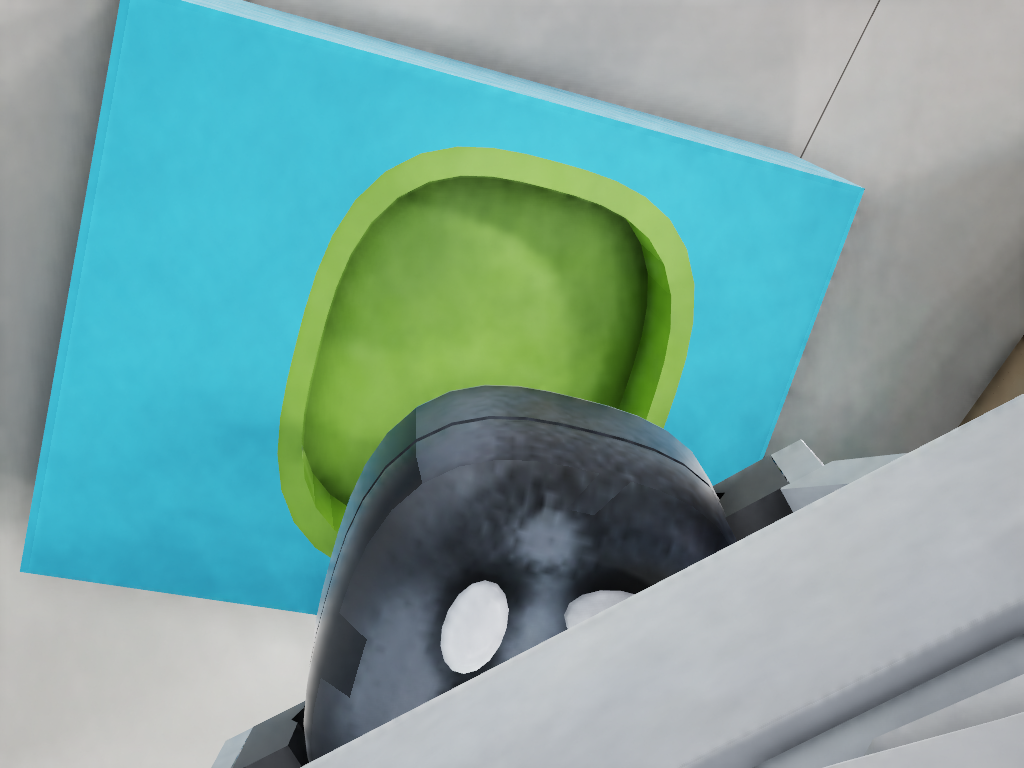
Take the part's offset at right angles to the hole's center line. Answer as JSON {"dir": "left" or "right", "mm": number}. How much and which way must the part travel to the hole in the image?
{"dir": "right", "mm": 8.6}
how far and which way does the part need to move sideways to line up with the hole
8.6 mm right
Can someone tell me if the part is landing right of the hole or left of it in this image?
It's landing left of it.
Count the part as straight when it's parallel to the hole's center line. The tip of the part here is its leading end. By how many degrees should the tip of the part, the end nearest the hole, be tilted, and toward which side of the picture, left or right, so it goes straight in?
6° to the left
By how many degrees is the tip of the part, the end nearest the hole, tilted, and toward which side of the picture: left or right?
6° to the right
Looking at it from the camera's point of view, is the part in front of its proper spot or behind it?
behind
